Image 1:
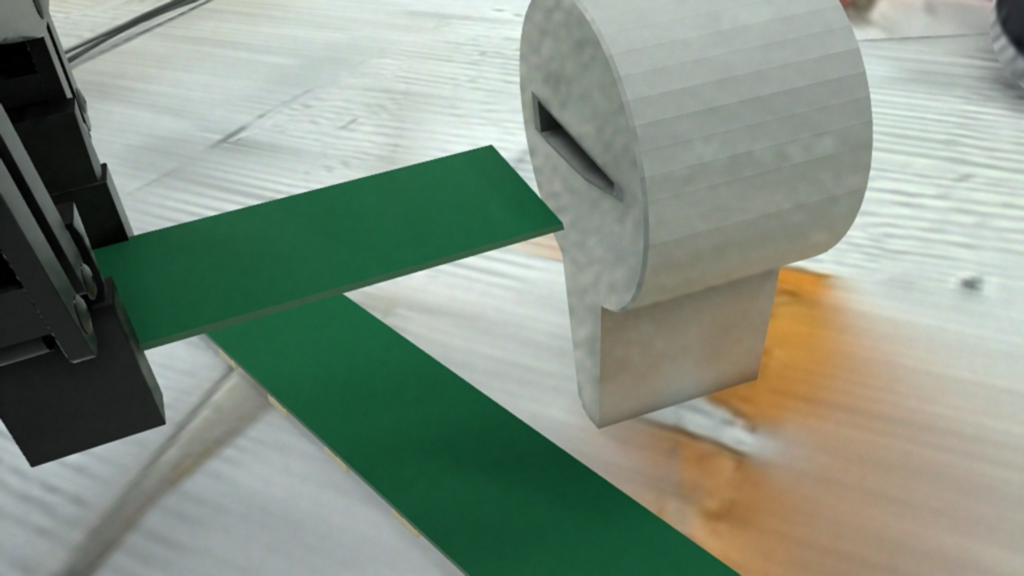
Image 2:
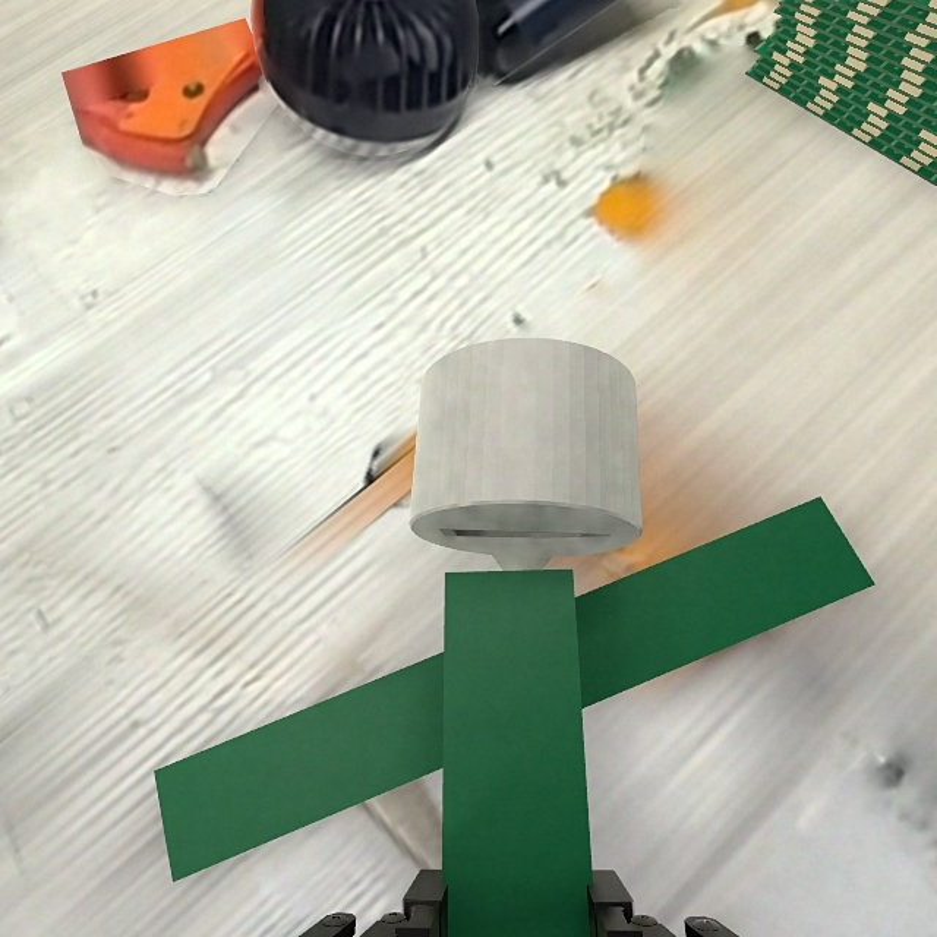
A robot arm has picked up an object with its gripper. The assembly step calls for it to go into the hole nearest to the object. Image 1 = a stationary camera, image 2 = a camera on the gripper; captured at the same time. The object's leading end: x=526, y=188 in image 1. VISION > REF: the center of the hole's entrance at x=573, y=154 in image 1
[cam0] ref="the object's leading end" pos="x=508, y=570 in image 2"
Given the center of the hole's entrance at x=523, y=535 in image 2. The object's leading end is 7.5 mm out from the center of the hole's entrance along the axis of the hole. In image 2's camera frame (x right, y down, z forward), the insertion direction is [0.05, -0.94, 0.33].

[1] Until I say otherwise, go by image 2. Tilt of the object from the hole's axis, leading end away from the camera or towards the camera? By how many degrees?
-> 0.5° away
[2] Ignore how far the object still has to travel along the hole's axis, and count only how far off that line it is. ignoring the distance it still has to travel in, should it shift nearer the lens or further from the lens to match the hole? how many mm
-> nearer the lens, 6 mm
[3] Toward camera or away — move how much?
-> 6 mm toward the camera.
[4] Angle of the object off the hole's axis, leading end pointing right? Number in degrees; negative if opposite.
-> -3.2
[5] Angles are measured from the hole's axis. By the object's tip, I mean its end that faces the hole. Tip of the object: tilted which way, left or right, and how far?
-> 3.2° to the left
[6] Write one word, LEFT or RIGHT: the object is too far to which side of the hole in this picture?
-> LEFT
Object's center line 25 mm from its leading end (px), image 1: x=385, y=226
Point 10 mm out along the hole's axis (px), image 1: x=516, y=168
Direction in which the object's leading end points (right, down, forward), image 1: [0.92, -0.28, 0.26]
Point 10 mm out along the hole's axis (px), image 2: x=522, y=577
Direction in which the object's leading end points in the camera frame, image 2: [0.00, -0.94, 0.34]
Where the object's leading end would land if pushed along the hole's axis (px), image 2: x=509, y=540
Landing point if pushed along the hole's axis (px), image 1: x=567, y=178
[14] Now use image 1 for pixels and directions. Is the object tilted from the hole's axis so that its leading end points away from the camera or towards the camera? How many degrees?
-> 3.0° away
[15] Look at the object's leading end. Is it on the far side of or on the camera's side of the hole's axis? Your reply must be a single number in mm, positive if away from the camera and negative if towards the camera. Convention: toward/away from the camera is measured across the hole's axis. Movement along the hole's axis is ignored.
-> 6
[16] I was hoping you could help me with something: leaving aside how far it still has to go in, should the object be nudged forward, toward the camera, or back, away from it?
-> forward
